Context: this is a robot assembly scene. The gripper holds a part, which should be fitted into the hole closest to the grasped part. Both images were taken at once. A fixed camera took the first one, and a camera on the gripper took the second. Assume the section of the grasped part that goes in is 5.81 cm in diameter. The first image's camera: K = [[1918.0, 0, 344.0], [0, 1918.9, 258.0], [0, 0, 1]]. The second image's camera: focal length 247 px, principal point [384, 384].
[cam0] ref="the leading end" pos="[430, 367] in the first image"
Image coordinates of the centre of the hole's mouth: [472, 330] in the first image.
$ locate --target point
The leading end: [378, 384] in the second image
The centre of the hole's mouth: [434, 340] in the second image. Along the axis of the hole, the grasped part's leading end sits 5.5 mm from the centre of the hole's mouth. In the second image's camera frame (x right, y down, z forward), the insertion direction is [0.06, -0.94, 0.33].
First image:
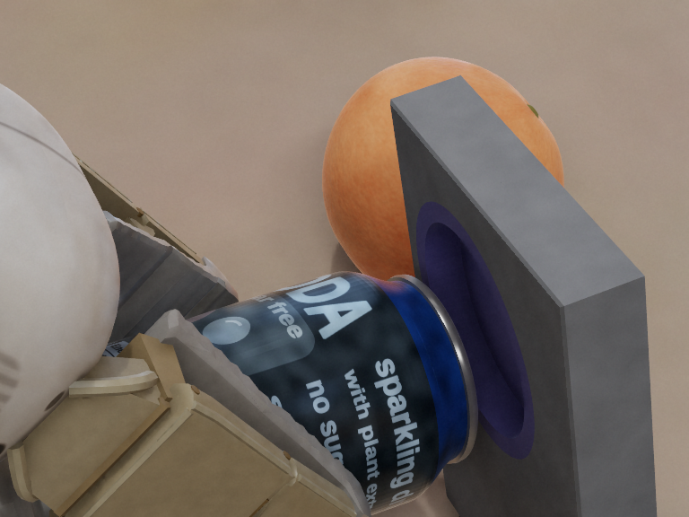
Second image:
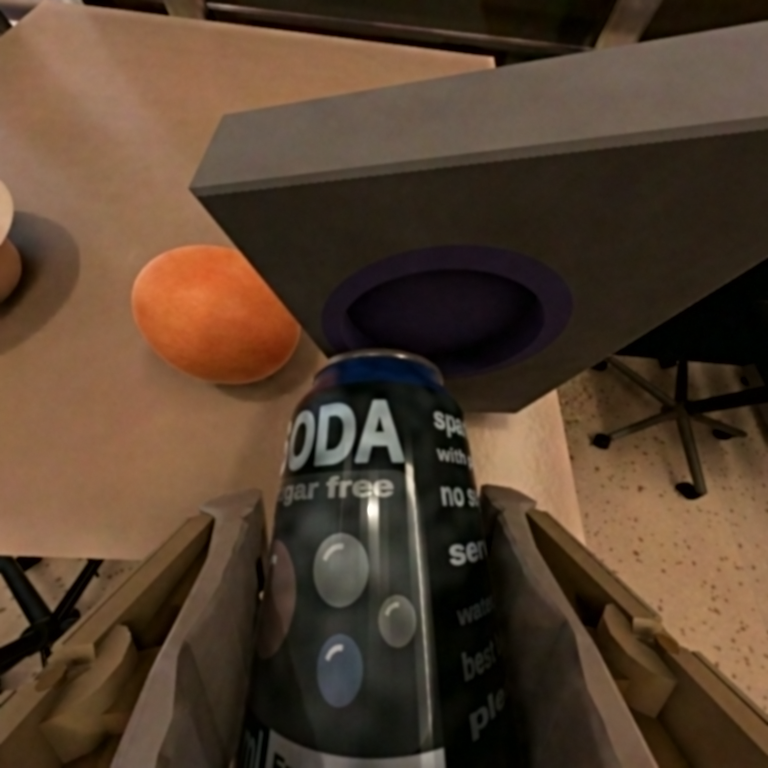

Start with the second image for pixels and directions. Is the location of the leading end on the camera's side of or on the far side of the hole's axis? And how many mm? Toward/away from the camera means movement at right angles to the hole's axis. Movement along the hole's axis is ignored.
Far side, 29 mm

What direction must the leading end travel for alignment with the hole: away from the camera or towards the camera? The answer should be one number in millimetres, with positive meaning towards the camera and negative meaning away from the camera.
29
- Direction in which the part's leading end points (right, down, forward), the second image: [-0.01, -0.88, 0.47]

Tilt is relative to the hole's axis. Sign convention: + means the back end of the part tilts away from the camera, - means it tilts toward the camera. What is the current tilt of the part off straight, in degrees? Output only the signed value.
-8.3

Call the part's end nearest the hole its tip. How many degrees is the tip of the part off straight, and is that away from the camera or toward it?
8.3°, away from the camera
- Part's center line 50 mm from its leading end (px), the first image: [267, 420]
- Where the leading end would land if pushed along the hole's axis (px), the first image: [447, 360]
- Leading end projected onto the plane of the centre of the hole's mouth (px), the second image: [378, 373]
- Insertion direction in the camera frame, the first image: [0.92, -0.33, 0.22]
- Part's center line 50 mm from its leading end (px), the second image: [378, 516]

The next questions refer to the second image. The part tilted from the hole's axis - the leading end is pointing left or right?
Left

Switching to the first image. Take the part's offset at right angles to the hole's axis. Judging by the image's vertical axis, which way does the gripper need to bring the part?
Up
